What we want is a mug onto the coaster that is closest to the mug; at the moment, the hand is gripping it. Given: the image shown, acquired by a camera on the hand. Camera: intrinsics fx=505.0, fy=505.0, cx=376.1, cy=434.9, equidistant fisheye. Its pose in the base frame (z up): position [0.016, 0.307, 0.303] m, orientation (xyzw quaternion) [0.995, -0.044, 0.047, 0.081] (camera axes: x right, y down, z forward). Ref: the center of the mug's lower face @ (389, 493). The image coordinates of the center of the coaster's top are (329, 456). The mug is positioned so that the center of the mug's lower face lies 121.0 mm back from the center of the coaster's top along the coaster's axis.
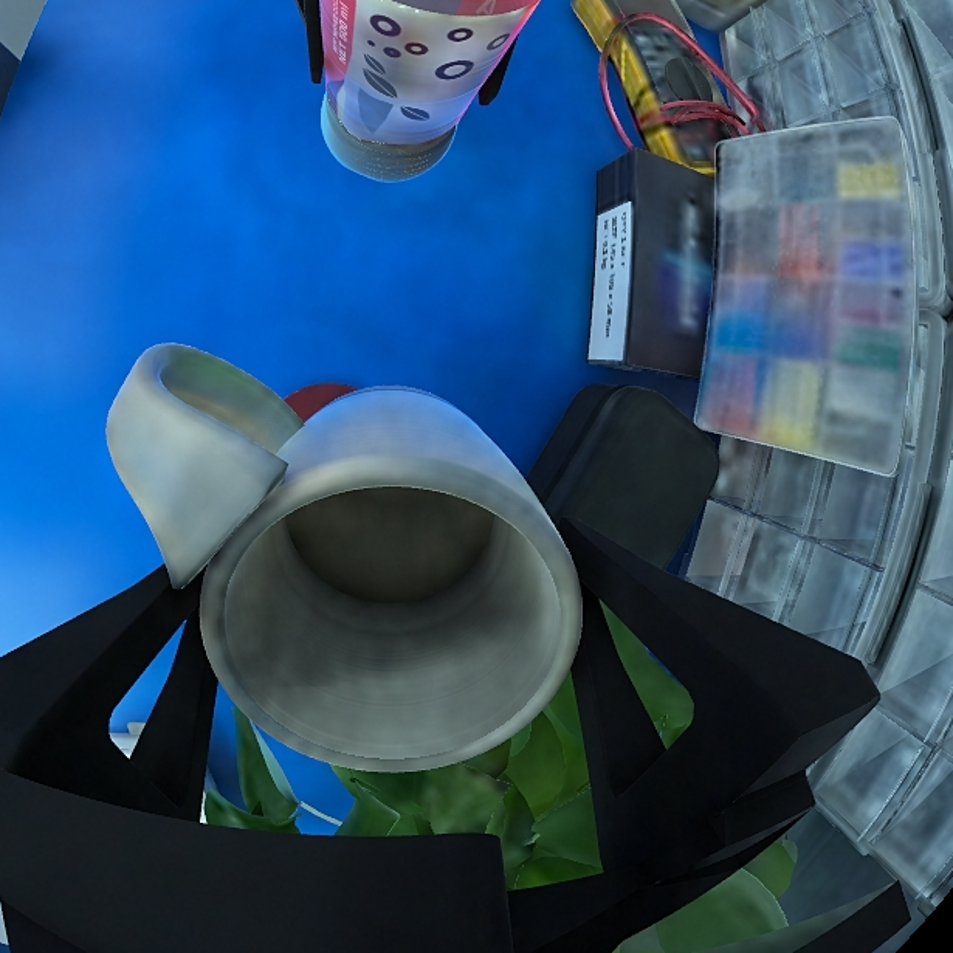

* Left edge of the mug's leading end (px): (282, 492)
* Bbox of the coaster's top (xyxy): [257, 383, 401, 524]
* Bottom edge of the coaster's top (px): (331, 525)
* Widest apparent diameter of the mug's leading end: 213 px
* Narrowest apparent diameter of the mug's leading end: 203 px
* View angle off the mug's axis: 17°
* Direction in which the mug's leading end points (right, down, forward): [0.00, -0.18, 0.98]
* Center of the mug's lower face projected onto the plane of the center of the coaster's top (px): (364, 439)
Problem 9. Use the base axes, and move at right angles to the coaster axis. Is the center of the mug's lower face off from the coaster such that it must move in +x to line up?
No
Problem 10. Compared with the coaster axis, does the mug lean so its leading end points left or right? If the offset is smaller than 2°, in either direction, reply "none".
Right
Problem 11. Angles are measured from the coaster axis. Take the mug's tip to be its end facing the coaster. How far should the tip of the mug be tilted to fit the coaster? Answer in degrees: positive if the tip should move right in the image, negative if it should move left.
-6°
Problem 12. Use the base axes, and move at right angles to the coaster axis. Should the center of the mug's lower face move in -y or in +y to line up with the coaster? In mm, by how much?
-y, 8 mm
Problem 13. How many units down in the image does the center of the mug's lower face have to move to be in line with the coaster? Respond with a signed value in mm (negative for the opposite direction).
10
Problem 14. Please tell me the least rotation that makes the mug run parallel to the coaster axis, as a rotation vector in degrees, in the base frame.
[-1, 6, 0]
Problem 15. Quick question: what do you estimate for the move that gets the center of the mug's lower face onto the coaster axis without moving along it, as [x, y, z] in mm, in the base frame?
[-22.1, -8.1, 0.0]
